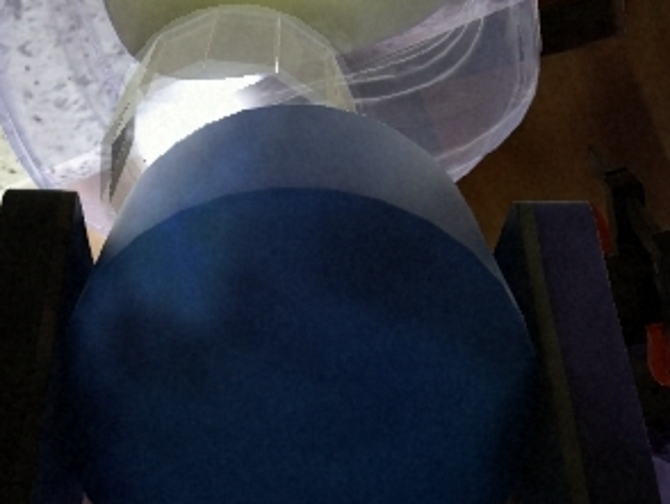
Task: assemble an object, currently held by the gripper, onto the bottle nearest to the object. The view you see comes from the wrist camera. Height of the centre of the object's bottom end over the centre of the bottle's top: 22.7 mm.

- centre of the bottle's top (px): [229, 185]
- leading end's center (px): [292, 280]
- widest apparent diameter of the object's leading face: 371 px
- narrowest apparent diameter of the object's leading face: 334 px
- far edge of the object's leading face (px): [279, 436]
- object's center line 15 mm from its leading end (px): [293, 350]
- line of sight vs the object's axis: 27°
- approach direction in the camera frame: [0.07, -0.46, 0.88]
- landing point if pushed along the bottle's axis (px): [292, 187]
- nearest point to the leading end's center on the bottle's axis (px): [217, 277]
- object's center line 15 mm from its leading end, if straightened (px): [292, 365]

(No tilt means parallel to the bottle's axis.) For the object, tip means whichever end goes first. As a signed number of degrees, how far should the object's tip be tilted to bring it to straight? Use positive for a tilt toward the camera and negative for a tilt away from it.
+6°

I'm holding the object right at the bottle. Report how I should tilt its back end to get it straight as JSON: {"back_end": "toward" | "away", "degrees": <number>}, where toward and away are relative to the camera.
{"back_end": "away", "degrees": 6}

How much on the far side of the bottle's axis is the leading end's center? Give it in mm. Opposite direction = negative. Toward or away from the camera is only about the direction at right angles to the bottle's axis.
-0.4

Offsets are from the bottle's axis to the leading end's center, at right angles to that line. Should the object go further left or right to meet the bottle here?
left

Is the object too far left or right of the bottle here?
right
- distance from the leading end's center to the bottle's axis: 8.5 mm
